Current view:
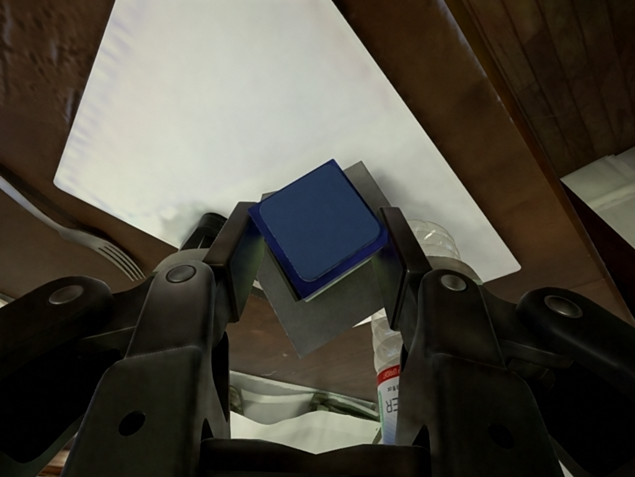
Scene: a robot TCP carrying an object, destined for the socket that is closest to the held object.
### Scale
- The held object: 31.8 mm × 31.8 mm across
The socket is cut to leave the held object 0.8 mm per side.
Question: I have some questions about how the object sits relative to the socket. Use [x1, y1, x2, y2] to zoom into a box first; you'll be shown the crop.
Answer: [190, 160, 400, 370]
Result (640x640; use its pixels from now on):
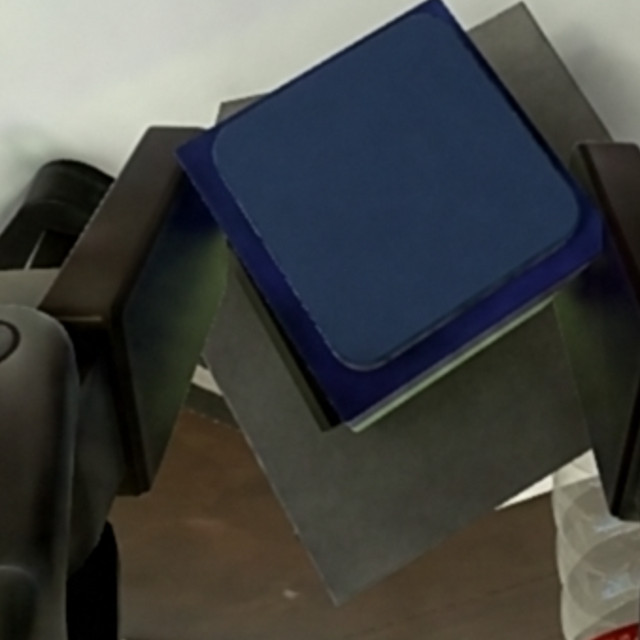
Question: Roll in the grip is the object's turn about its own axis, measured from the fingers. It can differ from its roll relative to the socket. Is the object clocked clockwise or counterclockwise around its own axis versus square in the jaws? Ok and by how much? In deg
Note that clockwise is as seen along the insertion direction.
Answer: 35° counterclockwise
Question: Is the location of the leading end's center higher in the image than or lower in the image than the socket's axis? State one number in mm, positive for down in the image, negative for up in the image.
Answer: 1
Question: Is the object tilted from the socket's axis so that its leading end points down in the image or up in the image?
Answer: down
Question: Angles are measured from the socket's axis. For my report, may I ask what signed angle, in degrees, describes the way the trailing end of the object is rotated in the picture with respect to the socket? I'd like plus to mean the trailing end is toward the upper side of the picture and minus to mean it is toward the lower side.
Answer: +4°
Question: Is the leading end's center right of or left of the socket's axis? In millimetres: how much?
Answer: 3 mm right
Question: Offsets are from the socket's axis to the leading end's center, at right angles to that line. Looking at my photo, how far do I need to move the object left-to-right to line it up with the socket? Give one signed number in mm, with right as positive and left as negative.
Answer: -3 mm
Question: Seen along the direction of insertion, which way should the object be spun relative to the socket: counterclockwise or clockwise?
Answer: It should be spun clockwise.
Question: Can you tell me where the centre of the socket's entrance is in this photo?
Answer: [366, 271]
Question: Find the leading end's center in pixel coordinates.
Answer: [389, 274]
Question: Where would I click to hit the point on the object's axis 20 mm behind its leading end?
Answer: [391, 239]
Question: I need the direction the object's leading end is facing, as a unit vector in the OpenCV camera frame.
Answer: [-0.01, 0.25, 0.97]
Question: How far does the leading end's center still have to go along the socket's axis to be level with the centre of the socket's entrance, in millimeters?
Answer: Hard to tell from nearly end-on: probably 0 to 10 mm. A look from the side would help.
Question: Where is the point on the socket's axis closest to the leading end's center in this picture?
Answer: [366, 270]
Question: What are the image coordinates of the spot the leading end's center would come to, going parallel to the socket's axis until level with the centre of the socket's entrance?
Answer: [389, 275]
